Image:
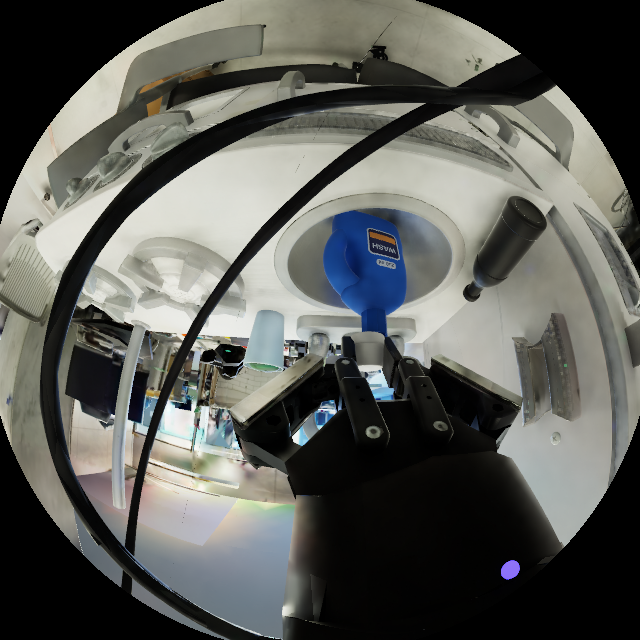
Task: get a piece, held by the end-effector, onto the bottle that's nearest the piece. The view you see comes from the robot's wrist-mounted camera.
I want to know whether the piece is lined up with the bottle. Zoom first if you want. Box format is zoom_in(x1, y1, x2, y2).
zoom_in(330, 300, 430, 400)
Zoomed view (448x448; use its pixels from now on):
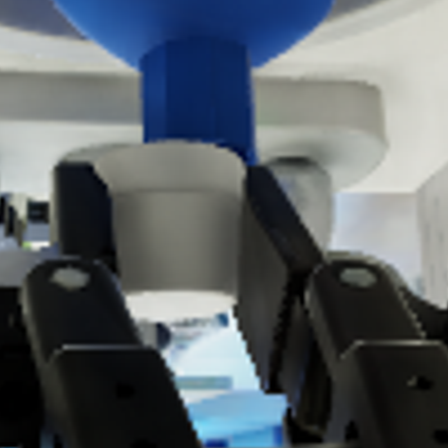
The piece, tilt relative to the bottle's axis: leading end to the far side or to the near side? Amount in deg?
Far side, 2°
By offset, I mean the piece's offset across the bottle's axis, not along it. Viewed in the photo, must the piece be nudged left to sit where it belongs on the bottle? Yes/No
No
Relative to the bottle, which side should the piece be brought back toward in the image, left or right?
Right
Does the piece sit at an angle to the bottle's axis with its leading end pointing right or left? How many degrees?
0°
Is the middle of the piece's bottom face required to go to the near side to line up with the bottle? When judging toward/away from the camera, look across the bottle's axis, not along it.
No
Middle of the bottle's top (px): [200, 161]
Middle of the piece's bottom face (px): [166, 170]
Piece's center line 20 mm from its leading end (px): [169, 288]
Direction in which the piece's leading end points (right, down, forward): [0.05, -0.90, 0.43]
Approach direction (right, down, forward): [0.05, -0.91, 0.41]
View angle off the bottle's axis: 70°
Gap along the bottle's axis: 3 mm
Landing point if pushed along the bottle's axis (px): [166, 150]
